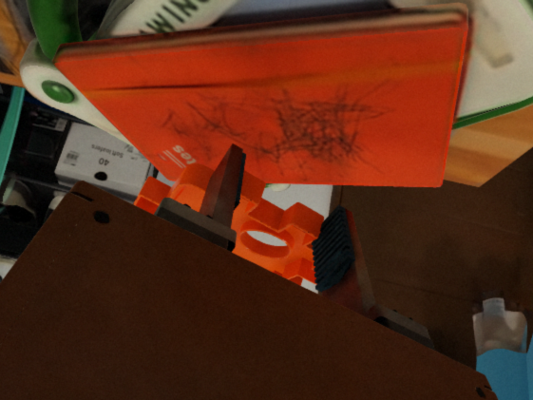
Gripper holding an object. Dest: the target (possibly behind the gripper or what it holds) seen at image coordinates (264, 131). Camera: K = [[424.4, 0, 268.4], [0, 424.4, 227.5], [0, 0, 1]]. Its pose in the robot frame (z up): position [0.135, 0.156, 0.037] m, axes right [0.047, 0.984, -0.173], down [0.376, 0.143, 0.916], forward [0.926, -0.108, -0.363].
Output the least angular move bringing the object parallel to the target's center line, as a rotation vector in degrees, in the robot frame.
[-6, 8, 0]
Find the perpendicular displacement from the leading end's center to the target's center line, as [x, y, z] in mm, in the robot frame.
[-27.8, 7.6, 0.0]
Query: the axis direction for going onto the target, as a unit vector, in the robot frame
[0.00, 0.00, -1.00]
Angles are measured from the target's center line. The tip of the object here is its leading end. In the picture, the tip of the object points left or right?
right
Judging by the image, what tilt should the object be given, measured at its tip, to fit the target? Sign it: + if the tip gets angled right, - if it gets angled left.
-8°
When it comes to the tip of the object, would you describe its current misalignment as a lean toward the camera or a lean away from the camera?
Away
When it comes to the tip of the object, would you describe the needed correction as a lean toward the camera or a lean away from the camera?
Toward
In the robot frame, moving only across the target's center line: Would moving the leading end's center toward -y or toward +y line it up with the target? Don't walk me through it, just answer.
+y
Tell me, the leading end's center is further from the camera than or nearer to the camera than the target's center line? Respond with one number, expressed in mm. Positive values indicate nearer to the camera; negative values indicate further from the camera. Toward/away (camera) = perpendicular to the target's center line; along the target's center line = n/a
-29
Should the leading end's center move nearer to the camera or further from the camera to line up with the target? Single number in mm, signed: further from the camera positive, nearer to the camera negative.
-29
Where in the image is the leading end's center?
[239, 228]
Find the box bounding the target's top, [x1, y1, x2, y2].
[48, 22, 470, 188]
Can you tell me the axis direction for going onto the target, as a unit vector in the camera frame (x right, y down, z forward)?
[0.17, -0.92, 0.36]
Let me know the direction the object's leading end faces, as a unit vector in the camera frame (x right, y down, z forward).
[0.28, -0.84, 0.47]
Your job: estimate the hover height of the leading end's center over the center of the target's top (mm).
55 mm
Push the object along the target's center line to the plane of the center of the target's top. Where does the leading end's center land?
[255, 153]
